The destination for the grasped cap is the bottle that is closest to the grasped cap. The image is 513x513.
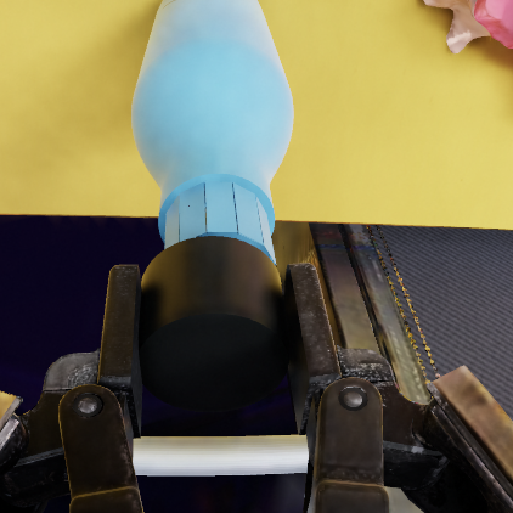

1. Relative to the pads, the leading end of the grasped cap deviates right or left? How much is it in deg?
0.1° right
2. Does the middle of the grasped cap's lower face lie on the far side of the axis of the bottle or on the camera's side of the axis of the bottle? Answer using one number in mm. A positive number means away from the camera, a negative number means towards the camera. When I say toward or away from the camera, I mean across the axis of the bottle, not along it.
-1.9
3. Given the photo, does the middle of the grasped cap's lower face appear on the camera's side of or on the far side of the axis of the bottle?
camera's side
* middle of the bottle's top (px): x=219, y=277
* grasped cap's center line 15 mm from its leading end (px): x=212, y=332
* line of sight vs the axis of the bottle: 40.9°
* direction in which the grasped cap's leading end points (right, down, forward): [-0.08, -0.62, 0.78]
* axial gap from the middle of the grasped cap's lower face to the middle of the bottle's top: 7.6 mm
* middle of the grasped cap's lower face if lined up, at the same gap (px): x=221, y=296
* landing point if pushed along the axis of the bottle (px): x=209, y=272
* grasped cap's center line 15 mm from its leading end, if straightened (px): x=213, y=332
